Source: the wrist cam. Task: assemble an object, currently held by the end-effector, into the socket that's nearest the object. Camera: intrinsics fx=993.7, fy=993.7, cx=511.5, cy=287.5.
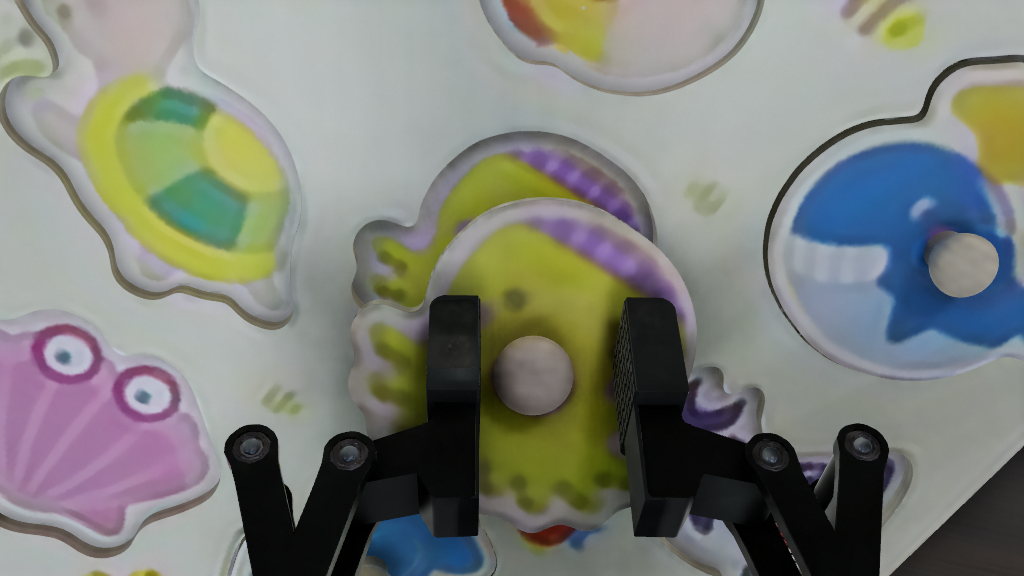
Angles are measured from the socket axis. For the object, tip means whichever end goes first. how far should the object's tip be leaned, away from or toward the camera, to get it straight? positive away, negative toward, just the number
-14°

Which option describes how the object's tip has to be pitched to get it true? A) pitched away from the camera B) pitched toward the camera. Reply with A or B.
B

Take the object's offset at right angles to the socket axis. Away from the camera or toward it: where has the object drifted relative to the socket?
Away from it

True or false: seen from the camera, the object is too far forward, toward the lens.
False
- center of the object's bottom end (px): (526, 373)
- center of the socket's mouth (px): (511, 283)
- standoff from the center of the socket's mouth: 29.1 mm
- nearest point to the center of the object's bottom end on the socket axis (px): (527, 355)
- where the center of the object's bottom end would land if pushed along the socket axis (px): (510, 300)
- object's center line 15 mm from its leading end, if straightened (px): (537, 420)
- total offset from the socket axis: 3.6 mm
